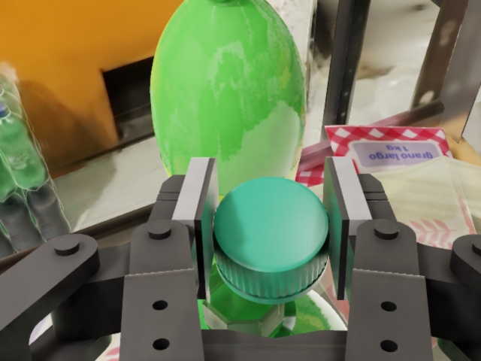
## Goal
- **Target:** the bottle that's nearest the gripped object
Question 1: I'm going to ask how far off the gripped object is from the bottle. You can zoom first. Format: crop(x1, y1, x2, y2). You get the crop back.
crop(120, 111, 370, 361)
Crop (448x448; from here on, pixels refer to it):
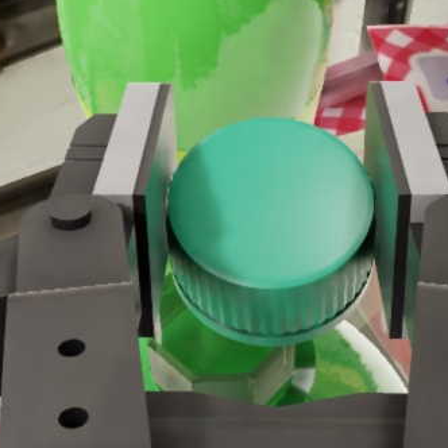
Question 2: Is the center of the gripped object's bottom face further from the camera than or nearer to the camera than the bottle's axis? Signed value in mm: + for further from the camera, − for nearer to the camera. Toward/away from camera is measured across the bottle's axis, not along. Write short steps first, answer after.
Bottom at [271, 254], bottle at [220, 314]
Gap along the axis ≈ 15.3 mm
Pushed straight on, it lands at [269, 305]
Its miss has a component of 9.3 px further from the camera
Scale that way ≈ 5.24 px/mm
Offset = 9.3 / 5.24 = 1.8 mm
Answer: 1.8
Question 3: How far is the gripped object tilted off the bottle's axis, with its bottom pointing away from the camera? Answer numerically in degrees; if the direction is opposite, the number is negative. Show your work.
If it were straight, the gripped object would be seen about 34° from end-on
It's seen about 31° from end-on
Its top leans 34 - 31 = 3° nearer to the camera, so its bottom points further from the camera
Answer: 3
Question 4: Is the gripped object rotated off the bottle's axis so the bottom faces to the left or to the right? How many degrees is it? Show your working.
Bottom at [271, 254]
10 mm back along its center line: [270, 219]
If it were straight, that would be at [271, 216]
The difference has a component of 1.5 px to the left
At about 6.73 px/mm, that's 1.5 / 6.73 = 0.2 mm
Its top leans asin(0.2 / 10) = 1° that way, so its bottom points to the right
Answer: 1 degree right
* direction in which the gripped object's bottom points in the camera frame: [0.05, 0.62, 0.79]
